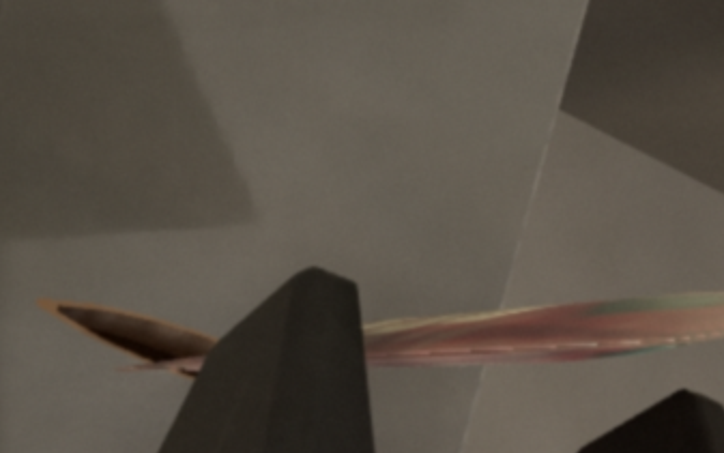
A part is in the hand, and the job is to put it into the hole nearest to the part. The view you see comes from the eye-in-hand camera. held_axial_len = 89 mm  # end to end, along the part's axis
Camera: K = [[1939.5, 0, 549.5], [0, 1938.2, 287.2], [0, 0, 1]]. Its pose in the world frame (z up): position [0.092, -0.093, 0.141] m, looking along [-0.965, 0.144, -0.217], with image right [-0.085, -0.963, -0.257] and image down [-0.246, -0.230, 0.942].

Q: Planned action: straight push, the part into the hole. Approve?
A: Yes. It's lined up and straight, so guide it straight in.

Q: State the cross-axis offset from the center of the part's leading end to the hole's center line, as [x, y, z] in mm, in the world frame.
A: [0.1, 0.1, -0.1]

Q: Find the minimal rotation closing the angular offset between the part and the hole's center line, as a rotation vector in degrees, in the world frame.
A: [0, 1, 0]

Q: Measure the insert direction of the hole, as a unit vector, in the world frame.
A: [-0.81, 0.59, 0.00]
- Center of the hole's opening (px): (193, 354)
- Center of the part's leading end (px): (236, 352)
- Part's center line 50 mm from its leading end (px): (517, 333)
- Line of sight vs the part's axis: 20.6 degrees
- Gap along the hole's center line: 1.1 cm
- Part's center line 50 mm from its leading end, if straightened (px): (518, 324)
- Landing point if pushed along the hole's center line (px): (194, 356)
